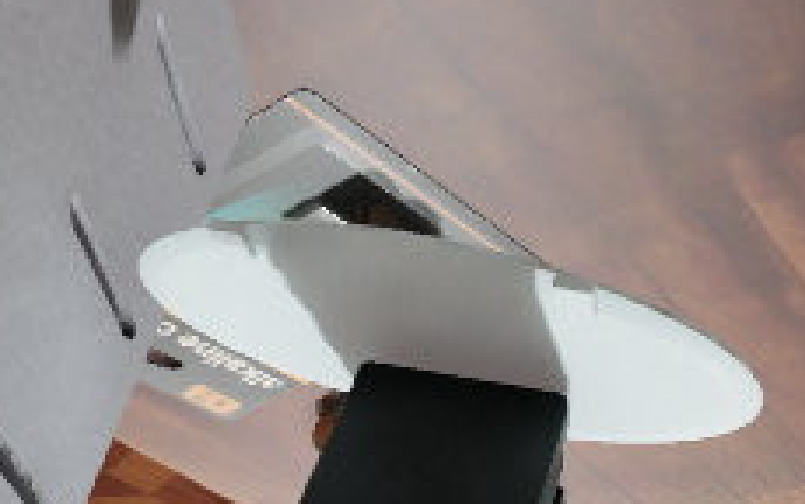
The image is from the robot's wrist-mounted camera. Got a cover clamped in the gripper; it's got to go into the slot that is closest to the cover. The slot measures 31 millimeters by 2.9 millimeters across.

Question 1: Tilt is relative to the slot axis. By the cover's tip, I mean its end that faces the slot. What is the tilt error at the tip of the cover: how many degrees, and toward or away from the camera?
6° away from the camera
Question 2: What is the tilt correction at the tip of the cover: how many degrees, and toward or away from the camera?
6° toward the camera
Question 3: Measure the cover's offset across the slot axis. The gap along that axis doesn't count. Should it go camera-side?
No.
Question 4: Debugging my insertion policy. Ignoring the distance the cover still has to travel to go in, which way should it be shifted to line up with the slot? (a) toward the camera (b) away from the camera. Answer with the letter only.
b
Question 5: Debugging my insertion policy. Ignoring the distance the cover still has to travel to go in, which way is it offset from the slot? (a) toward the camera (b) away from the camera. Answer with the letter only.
a
